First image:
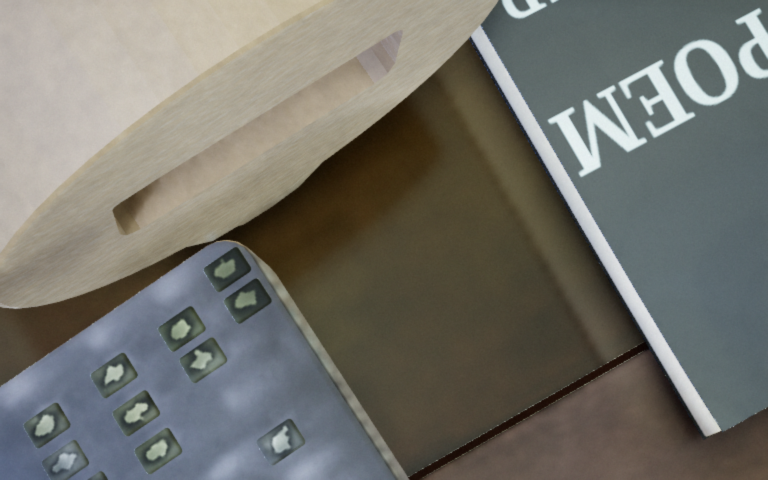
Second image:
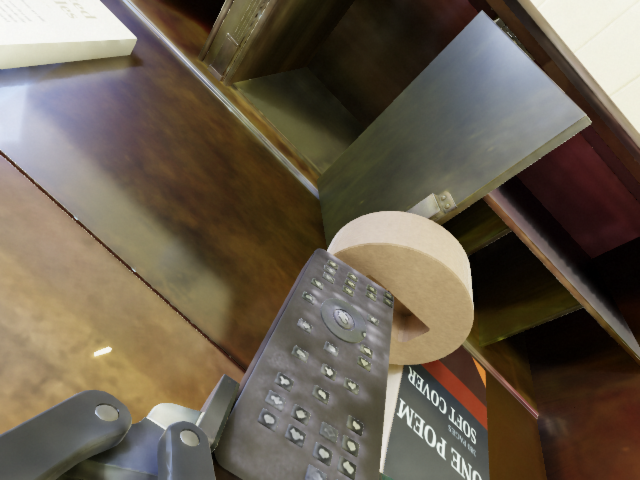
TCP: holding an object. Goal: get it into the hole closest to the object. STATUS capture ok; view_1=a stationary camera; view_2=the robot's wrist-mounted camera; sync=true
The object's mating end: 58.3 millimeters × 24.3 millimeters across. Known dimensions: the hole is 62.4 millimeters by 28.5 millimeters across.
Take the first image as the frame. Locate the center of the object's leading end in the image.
[112, 331]
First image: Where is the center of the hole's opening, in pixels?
[259, 136]
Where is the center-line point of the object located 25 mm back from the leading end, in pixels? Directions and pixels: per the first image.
[184, 449]
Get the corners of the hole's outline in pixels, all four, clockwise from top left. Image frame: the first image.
[111, 207], [404, 26], [392, 72], [121, 240]
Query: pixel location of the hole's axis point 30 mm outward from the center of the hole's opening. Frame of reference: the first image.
[348, 268]
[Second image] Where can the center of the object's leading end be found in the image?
[347, 281]
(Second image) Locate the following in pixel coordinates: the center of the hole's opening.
[386, 310]
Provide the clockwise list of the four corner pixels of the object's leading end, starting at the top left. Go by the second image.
[321, 246], [392, 293], [372, 314], [304, 270]
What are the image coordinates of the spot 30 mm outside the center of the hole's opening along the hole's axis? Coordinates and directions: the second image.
[379, 342]
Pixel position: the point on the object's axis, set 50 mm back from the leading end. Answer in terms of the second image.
[331, 334]
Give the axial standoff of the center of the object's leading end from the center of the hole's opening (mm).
18.1 mm
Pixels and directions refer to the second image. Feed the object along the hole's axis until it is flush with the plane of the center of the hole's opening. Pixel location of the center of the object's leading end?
[353, 265]
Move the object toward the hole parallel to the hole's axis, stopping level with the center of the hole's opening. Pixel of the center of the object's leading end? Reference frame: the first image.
[57, 246]
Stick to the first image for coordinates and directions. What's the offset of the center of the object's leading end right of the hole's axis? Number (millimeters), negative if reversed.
-41.6
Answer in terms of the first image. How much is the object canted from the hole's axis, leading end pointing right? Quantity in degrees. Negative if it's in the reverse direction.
0.7
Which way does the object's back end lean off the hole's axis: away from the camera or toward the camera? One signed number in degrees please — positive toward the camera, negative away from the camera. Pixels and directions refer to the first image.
7.3
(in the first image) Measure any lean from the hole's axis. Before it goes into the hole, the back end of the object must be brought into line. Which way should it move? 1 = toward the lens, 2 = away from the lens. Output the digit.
2
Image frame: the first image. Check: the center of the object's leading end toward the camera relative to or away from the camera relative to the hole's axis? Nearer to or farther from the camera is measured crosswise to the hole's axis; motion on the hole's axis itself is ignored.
toward
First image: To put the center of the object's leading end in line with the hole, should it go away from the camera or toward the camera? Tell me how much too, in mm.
away, 14.2 mm
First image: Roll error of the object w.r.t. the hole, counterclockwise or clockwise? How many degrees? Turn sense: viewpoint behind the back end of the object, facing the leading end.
counterclockwise, 11.3°
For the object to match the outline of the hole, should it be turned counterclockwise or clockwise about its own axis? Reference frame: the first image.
clockwise
